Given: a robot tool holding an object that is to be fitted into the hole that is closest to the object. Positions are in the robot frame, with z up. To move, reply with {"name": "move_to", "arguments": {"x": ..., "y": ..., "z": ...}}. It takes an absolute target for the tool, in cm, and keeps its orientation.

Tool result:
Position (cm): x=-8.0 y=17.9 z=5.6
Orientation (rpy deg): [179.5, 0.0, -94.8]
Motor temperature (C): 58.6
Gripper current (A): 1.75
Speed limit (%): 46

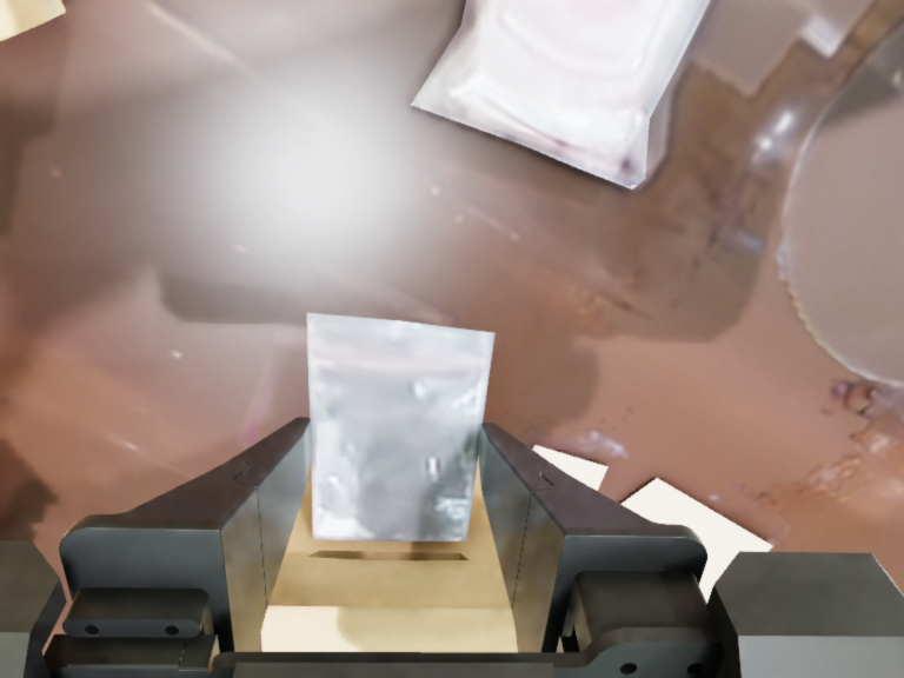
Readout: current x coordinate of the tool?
-8.0 cm
